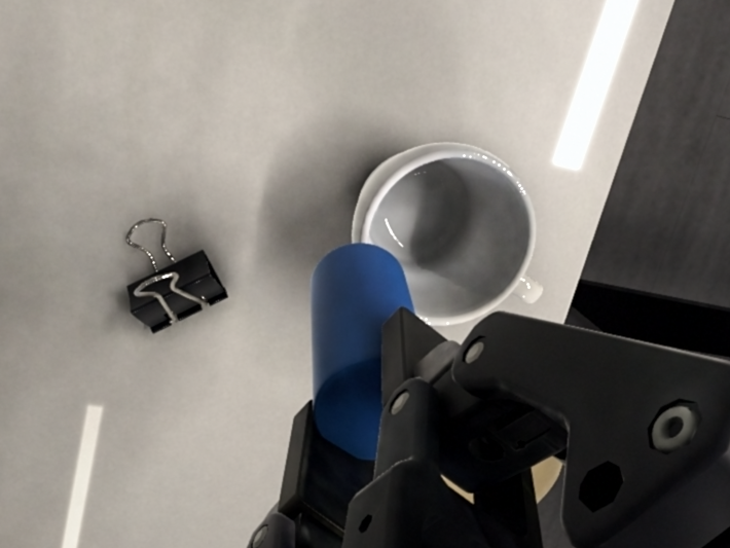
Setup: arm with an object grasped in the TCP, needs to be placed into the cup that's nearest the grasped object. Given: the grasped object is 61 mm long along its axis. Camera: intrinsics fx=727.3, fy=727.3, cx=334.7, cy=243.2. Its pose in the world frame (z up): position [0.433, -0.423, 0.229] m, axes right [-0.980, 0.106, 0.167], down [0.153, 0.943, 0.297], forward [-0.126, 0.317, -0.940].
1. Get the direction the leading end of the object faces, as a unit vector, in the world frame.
[-0.14, -0.12, -0.98]
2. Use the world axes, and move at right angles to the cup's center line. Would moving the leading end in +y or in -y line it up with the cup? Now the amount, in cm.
-y, 0.29 cm
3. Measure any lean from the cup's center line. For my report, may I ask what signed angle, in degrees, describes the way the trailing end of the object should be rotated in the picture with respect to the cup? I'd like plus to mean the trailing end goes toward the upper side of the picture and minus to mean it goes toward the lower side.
+8°
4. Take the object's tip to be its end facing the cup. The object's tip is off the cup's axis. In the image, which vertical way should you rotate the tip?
Down
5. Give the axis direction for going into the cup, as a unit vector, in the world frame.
[0.00, 0.00, -1.00]
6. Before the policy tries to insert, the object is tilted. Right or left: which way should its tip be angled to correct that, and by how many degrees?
Left, 7 degrees
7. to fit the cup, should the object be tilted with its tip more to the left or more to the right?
left
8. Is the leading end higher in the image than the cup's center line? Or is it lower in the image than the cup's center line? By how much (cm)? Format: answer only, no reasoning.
Lower, 0.67 cm
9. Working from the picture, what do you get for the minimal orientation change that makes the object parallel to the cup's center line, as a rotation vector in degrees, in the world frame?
[7, -8, 0]
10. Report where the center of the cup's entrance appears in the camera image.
(449, 241)
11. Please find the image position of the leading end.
(357, 285)
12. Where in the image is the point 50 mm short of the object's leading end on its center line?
(372, 383)
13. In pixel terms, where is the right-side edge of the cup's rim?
(529, 237)
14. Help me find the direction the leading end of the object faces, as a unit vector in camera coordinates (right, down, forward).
[-0.04, -0.43, 0.90]
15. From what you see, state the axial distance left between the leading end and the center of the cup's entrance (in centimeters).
1.82 cm
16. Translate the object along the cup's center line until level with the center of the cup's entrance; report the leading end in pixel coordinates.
(347, 265)
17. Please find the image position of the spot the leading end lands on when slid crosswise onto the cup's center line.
(467, 258)
